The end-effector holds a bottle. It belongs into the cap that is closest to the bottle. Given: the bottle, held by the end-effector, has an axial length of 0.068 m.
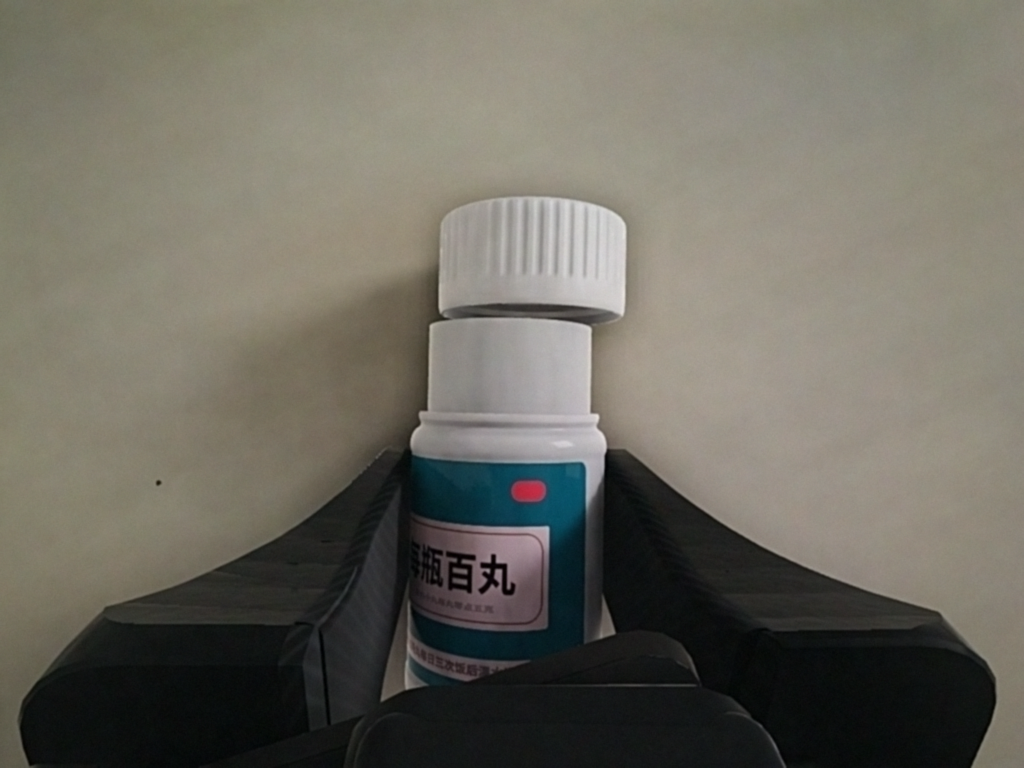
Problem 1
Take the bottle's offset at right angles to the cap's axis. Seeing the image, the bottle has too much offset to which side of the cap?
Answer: The left
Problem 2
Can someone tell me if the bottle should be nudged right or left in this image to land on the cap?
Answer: It should be nudged right.
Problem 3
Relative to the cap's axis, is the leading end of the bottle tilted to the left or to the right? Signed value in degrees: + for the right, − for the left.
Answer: -0.3
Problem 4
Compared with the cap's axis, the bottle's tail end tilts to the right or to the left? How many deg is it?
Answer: Right, 0.3°
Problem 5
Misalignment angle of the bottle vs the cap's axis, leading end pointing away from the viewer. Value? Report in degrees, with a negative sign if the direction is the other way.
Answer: +0.5
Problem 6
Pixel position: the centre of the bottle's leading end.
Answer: (510, 328)
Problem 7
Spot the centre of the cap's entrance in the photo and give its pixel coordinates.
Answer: (531, 316)
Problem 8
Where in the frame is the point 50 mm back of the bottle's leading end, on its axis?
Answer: (505, 594)
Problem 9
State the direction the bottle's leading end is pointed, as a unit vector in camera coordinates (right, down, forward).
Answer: [0.02, -1.00, 0.03]
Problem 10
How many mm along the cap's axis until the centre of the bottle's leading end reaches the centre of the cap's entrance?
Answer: 2.7 mm
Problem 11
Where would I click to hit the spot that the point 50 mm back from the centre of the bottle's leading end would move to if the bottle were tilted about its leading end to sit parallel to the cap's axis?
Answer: (504, 593)
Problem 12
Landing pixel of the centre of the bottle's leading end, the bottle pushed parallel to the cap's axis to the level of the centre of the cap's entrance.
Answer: (510, 314)
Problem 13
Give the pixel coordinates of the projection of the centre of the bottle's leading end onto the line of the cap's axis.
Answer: (530, 330)
